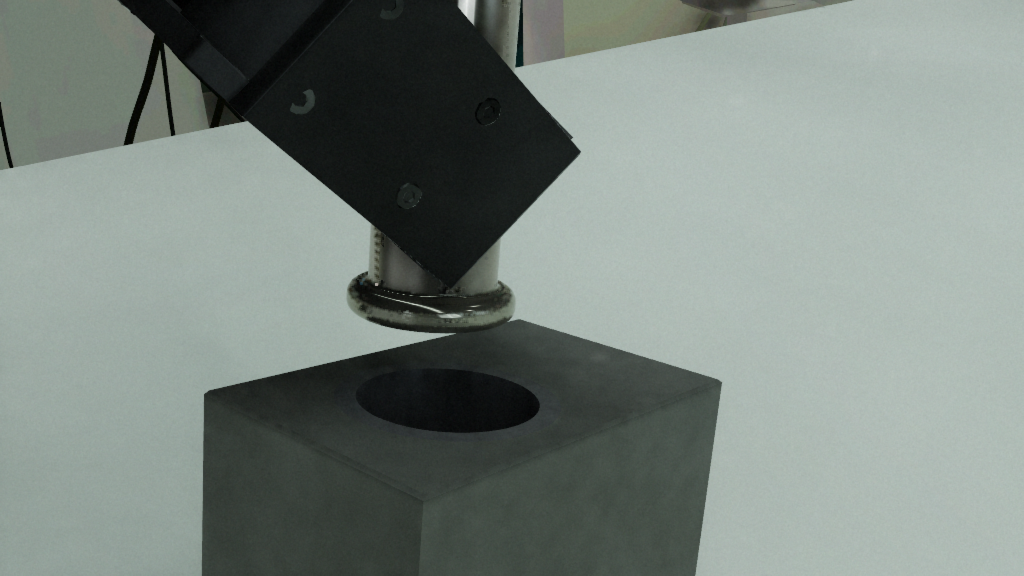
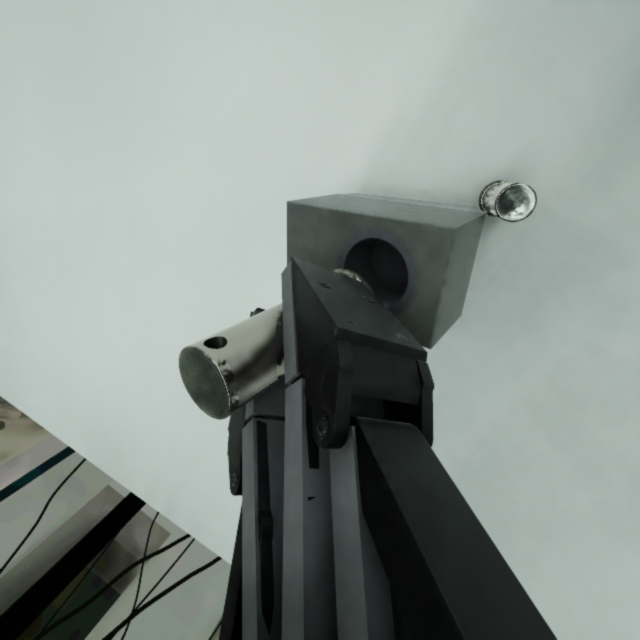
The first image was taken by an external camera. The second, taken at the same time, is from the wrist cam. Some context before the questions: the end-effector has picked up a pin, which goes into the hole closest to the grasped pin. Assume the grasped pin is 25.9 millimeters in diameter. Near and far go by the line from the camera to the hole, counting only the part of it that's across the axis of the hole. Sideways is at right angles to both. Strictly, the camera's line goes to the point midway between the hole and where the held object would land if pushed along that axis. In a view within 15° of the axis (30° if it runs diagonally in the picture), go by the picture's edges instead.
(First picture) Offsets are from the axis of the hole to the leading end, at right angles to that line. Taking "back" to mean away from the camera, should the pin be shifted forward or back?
forward
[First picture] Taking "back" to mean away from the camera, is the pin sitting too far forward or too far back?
too far back
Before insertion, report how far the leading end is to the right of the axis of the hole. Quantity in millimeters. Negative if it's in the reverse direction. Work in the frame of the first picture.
-3.5
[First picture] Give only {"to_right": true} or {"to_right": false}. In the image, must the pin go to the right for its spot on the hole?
{"to_right": true}
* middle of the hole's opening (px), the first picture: (448, 397)
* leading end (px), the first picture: (430, 312)
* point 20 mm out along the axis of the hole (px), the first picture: (457, 265)
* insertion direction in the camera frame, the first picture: [-0.08, 0.97, 0.23]
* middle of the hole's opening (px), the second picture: (374, 274)
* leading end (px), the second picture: (347, 301)
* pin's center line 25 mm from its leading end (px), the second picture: (305, 325)
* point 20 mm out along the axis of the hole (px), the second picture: (345, 289)
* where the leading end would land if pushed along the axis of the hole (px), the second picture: (361, 293)
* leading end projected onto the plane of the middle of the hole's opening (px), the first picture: (426, 375)
